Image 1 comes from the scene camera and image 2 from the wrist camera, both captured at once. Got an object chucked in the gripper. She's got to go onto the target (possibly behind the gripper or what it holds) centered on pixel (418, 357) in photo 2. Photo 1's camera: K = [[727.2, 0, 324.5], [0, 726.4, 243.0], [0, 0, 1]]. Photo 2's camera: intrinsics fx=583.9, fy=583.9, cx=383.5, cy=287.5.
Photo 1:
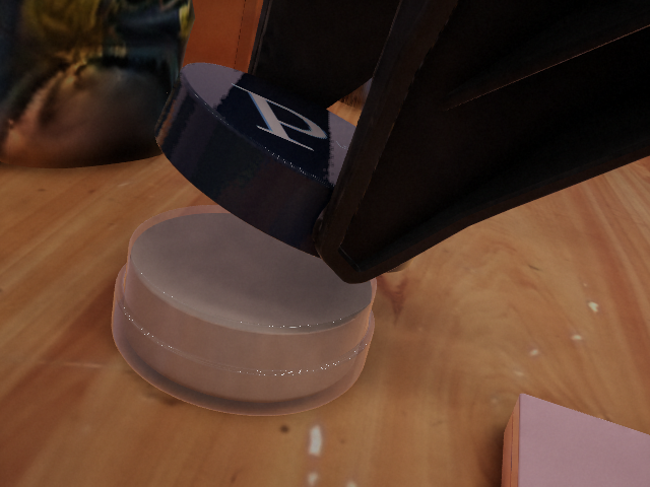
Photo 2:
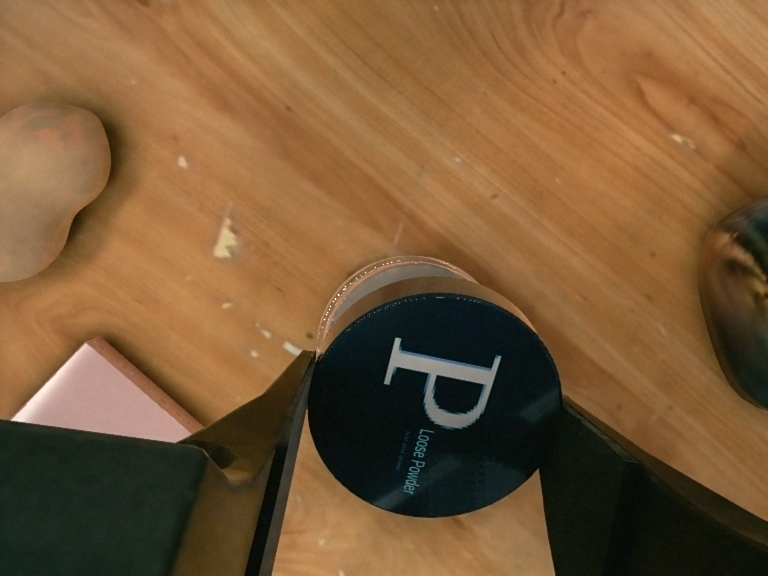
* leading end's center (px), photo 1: (289,188)
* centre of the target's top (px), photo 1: (256,257)
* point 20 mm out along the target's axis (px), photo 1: (272,177)
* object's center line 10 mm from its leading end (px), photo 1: (309,150)
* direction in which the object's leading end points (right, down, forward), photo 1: [-0.47, 0.82, 0.33]
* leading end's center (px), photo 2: (430,387)
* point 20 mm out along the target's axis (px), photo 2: (430,370)
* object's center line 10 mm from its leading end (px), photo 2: (433,406)
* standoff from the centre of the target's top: 16.9 mm
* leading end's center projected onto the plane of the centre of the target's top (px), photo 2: (420,374)
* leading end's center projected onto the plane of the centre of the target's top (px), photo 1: (275,254)
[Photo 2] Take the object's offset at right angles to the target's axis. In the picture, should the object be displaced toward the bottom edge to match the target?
No
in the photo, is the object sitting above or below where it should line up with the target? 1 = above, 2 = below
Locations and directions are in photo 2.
2
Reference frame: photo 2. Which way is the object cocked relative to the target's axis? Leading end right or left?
right
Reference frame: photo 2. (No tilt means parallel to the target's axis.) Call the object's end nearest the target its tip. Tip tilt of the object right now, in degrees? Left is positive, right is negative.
-5°
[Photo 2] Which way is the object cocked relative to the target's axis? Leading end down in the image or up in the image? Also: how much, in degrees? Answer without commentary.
up, 15°
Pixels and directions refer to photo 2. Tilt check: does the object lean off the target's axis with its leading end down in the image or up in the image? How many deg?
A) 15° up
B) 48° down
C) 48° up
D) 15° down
A
